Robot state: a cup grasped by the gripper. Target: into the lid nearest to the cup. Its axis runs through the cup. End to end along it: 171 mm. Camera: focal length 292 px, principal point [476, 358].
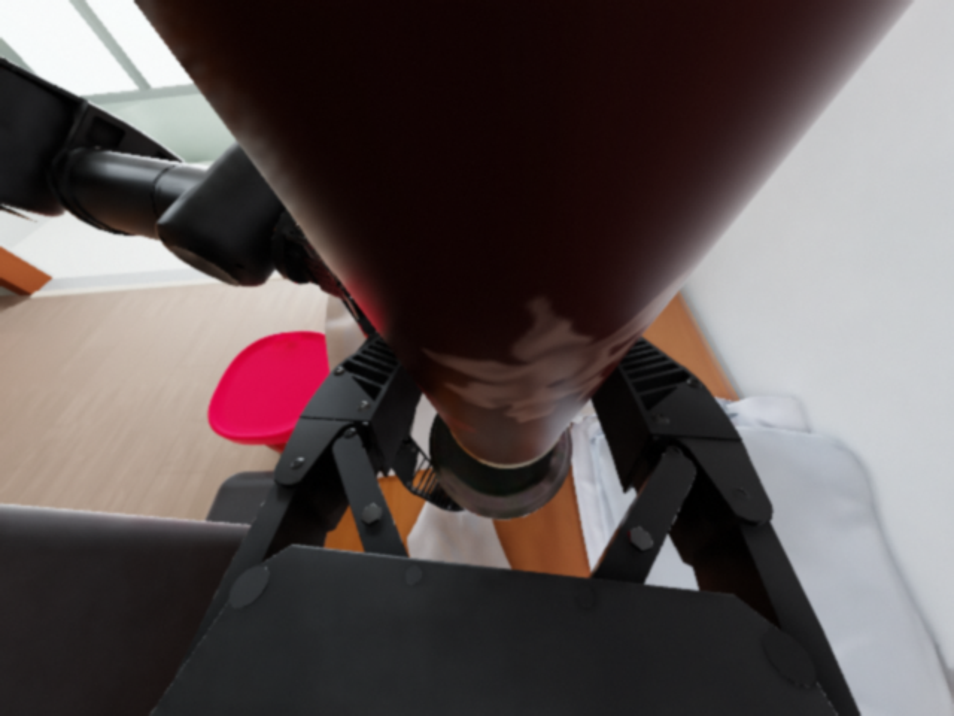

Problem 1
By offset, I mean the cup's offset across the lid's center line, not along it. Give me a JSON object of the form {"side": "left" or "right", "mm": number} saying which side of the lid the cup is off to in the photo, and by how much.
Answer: {"side": "right", "mm": 3.4}
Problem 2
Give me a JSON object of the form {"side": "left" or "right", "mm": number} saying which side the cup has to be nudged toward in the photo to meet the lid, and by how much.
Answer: {"side": "left", "mm": 3.4}
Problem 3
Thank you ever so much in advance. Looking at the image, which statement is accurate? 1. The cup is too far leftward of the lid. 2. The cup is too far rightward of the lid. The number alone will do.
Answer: 2
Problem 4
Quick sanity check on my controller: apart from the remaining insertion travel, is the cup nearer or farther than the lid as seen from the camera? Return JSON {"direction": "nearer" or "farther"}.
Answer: {"direction": "farther"}
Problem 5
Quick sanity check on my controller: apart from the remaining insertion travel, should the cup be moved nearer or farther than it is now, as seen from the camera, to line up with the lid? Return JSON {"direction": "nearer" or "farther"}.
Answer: {"direction": "nearer"}
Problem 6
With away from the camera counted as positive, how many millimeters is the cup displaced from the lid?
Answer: 8.2 mm
